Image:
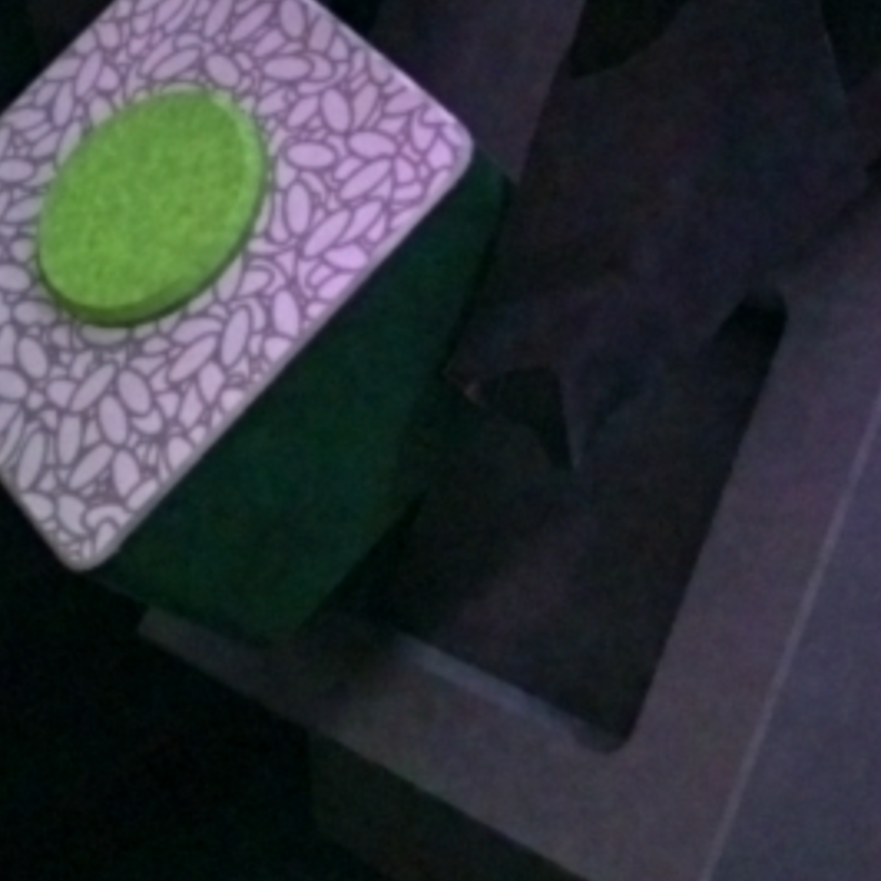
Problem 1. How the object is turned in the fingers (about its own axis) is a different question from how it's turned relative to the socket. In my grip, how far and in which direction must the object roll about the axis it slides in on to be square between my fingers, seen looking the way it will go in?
16° counterclockwise
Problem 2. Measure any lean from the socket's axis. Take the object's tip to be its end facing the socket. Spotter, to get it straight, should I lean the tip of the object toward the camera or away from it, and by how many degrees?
Toward the camera, 6°
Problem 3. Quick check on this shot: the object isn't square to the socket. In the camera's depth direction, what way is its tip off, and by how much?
Away from the camera, 6°
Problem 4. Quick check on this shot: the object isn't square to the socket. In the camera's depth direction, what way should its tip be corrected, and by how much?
Toward the camera, 6°
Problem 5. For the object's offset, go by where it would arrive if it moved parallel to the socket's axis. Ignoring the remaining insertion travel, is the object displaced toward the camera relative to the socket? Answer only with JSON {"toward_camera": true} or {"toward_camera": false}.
{"toward_camera": false}
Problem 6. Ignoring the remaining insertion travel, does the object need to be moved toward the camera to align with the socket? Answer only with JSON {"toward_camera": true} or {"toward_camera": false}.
{"toward_camera": true}
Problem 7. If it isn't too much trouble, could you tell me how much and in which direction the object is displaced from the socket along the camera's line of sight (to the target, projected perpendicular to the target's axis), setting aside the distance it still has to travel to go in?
5.4 mm away from the camera
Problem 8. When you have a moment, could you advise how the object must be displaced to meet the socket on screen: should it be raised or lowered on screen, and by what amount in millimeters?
Lowered, 1.7 mm
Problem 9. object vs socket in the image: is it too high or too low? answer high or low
high
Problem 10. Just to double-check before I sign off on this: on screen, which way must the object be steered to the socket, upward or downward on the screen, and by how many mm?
Downward, 1.7 mm
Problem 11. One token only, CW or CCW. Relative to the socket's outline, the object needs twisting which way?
CCW
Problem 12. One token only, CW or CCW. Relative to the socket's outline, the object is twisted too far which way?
CW
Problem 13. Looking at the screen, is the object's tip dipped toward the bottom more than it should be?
Yes
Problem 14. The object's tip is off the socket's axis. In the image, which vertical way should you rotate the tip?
Up
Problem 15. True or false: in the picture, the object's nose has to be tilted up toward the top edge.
True
